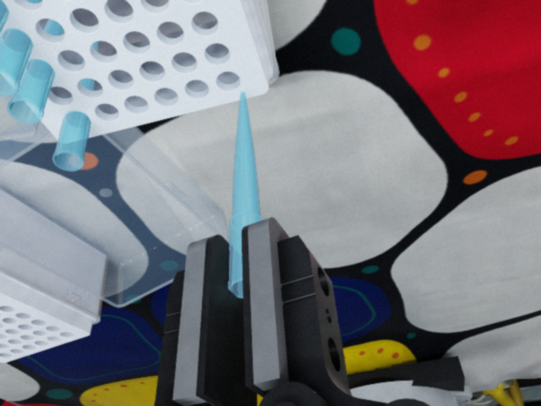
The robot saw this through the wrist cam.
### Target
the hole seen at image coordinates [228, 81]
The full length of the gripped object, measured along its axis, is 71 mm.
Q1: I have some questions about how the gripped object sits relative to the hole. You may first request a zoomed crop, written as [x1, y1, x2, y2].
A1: [180, 60, 290, 170]
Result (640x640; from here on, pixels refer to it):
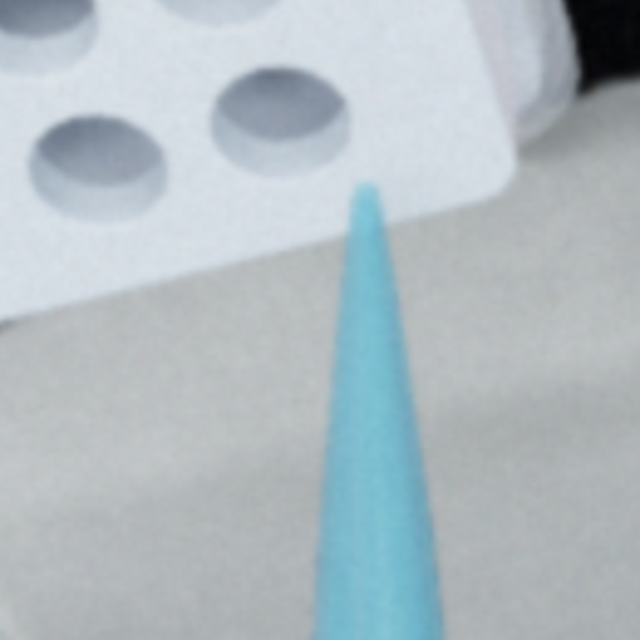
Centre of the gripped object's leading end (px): (365, 193)
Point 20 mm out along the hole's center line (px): (286, 376)
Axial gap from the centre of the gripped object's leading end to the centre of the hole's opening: 3.3 mm
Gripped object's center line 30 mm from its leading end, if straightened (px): (385, 593)
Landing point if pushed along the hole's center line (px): (363, 155)
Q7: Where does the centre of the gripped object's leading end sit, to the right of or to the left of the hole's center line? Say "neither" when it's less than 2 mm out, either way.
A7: Right
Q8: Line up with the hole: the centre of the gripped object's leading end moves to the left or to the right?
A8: Left
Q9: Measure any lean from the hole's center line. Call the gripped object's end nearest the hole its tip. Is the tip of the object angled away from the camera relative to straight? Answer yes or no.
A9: yes
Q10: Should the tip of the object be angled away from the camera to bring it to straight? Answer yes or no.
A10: no
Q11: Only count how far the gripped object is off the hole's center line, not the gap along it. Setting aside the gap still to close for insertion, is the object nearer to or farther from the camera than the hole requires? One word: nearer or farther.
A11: farther
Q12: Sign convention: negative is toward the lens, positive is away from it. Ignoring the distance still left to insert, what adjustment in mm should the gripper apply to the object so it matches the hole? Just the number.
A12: -2.0
